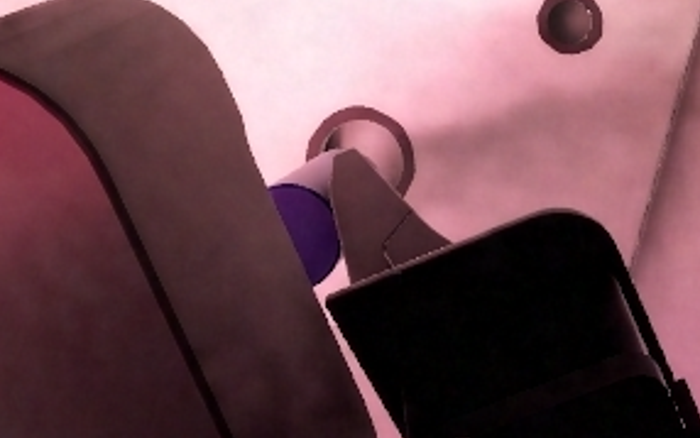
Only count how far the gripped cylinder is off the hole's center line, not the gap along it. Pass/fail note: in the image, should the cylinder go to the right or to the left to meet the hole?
To the right

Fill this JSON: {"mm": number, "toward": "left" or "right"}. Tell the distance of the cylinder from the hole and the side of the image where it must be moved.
{"mm": 0.9, "toward": "right"}

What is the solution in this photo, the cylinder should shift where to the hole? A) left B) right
B

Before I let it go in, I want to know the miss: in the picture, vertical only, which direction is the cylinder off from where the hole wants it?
Down
